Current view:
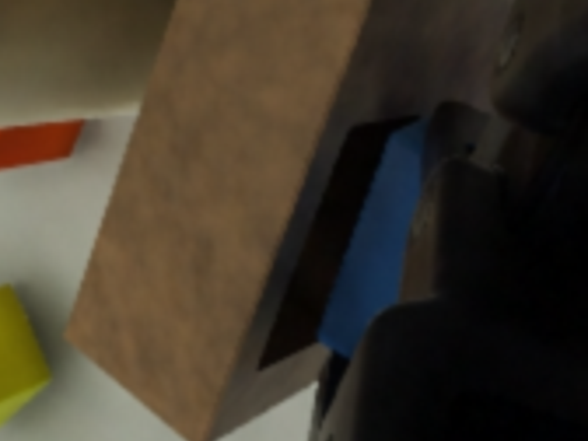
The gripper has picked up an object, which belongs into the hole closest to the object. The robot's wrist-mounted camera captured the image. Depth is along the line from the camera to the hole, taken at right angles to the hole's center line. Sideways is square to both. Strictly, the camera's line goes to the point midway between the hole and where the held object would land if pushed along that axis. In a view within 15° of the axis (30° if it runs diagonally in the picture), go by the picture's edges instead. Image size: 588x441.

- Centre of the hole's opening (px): (342, 238)
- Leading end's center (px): (377, 220)
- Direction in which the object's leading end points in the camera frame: [-0.83, -0.41, 0.38]
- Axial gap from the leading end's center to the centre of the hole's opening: 2.3 mm
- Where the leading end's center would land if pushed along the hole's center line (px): (364, 212)
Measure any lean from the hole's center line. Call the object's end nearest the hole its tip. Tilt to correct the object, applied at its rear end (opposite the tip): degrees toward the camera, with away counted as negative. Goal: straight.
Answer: 4°
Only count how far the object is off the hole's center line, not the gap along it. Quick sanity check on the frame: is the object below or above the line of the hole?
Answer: Above
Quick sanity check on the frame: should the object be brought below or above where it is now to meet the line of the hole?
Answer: Below
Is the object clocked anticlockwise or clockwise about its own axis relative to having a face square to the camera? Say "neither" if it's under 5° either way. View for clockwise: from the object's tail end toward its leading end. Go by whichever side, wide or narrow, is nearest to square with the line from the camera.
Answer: Anticlockwise
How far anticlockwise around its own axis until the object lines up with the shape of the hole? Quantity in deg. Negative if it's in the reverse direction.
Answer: -5
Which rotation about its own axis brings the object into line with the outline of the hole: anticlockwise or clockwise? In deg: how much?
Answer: Clockwise, 5°
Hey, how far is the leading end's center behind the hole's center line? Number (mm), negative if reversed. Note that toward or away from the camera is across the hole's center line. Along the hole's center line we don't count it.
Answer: 1.7
